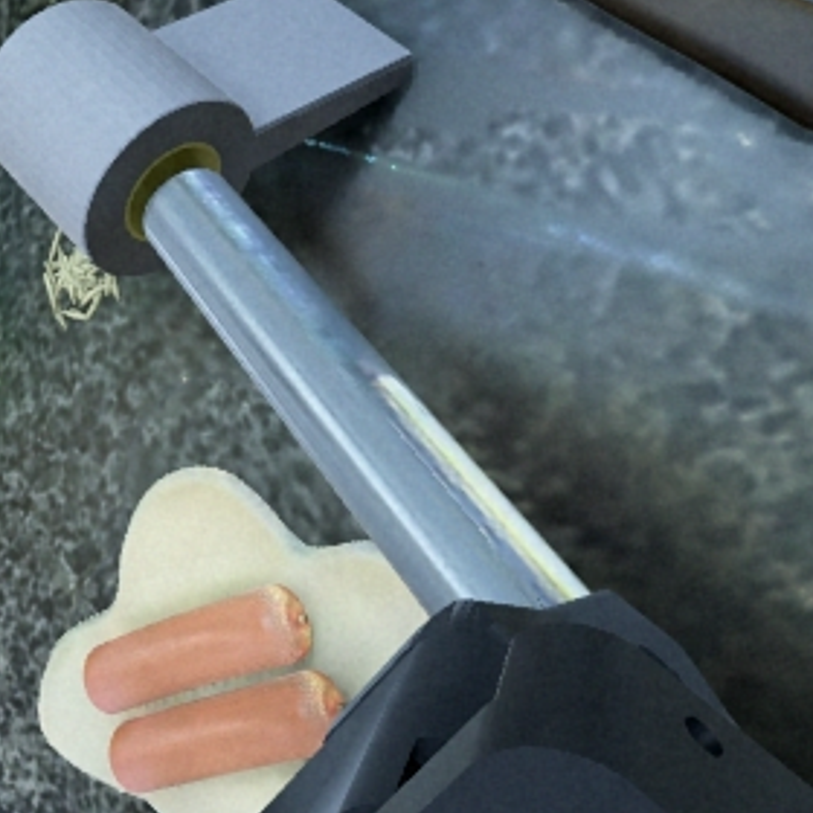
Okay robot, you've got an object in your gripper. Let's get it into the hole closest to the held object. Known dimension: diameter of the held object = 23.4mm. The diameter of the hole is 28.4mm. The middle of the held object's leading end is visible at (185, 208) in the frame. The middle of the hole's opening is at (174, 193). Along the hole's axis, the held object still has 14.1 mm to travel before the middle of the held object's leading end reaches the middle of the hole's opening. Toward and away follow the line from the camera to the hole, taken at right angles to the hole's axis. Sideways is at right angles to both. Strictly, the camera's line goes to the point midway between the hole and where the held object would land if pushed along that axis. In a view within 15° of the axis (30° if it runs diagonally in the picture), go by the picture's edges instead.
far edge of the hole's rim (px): (195, 214)
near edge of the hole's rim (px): (150, 170)
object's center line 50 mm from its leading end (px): (296, 344)
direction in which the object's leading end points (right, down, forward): [-0.49, -0.63, 0.61]
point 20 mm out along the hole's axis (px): (221, 238)
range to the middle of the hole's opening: 24.5 cm
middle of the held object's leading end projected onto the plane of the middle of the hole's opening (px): (151, 176)
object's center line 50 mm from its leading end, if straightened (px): (325, 341)

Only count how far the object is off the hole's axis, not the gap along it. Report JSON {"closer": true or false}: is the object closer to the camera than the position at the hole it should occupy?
{"closer": true}

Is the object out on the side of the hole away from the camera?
No

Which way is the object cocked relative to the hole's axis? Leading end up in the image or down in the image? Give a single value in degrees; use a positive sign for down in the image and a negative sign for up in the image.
-5

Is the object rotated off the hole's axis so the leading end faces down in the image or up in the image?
up

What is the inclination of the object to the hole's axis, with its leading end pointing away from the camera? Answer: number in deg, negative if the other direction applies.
+9

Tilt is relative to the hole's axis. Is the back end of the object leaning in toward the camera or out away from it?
toward
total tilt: 11°
